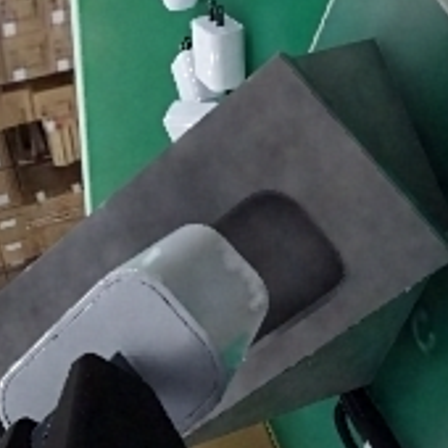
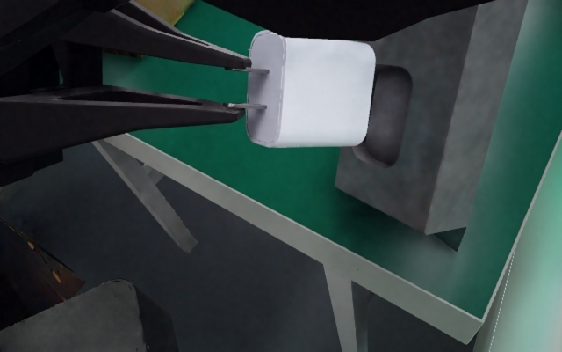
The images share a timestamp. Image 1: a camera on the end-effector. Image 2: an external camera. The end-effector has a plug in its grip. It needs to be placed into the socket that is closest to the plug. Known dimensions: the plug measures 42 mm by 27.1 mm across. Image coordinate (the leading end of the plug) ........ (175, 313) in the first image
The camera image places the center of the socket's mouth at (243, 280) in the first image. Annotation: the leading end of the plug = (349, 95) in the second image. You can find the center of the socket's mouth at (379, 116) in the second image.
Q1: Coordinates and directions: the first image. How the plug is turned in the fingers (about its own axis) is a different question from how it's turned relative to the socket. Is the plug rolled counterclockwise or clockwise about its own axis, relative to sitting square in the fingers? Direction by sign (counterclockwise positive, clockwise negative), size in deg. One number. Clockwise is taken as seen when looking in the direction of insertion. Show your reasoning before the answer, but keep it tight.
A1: Across its leading end, its midline runs from (136, 268) to (216, 359)
Square in the fingers, that would run from (140, 264) to (212, 363)
So it's rolled about 6° counterclockwise
Final answer: 6

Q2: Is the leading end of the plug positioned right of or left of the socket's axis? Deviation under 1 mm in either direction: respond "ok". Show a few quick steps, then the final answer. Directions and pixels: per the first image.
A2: Leading end at (175, 313), socket at (243, 280)
Gap along the axis ≈ 25.7 mm
Pushed straight in, it lands at (202, 283)
Its miss has a component of 41.9 px left
Scale that way ≈ 3.8 px/mm
Offset = 41.9 / 3.8 = 11.0 mm
Final answer: left

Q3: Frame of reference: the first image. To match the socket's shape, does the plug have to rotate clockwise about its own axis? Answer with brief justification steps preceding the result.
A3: Across its leading end, its midline runs from (136, 268) to (216, 359)
Matched to the socket, that would run from (139, 265) to (213, 362)
So it's rolled about 5° counterclockwise
Final answer: yes

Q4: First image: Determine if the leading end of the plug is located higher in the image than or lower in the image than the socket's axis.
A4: lower
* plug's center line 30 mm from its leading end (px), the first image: (129, 362)
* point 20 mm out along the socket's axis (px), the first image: (228, 303)
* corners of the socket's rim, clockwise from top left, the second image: (364, 62), (416, 68), (394, 173), (348, 155)
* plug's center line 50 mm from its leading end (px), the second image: (245, 87)
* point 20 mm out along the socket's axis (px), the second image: (347, 115)
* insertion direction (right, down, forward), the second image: [0.85, -0.06, 0.52]
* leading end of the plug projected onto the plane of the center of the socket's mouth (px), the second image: (391, 98)
